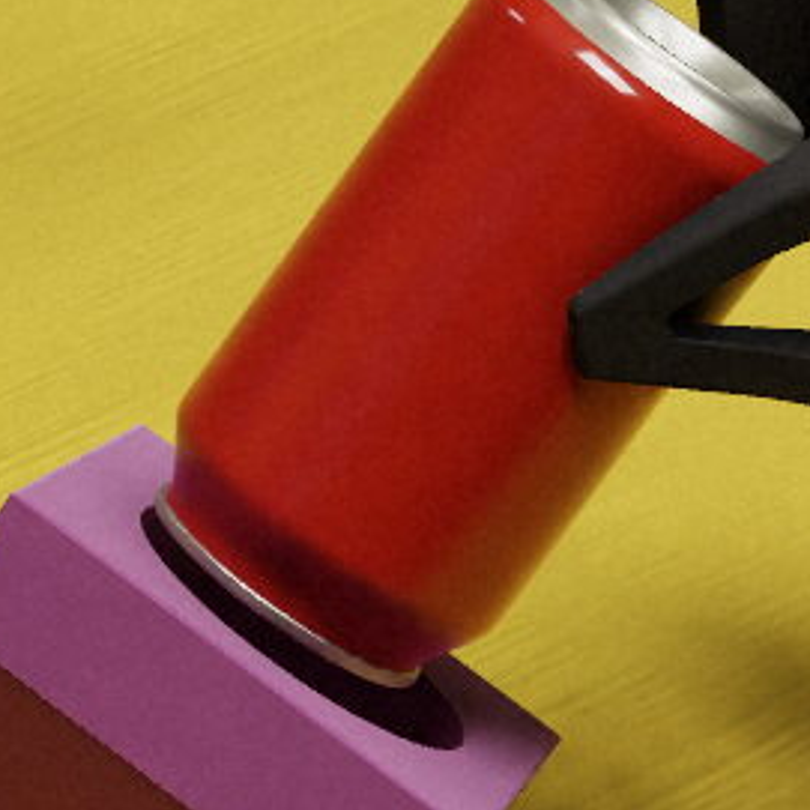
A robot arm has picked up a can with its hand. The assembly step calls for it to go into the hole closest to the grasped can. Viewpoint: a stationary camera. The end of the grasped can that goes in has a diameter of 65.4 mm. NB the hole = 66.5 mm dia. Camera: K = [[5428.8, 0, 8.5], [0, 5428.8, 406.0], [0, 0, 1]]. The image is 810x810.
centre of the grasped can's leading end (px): [281, 592]
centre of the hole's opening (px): [303, 626]
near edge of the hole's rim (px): [276, 664]
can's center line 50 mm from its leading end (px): [453, 355]
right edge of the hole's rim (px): [463, 743]
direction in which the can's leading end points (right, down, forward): [-0.56, 0.80, 0.22]
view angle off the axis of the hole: 76.8°
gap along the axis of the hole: 0.0023 m
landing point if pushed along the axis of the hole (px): [273, 603]
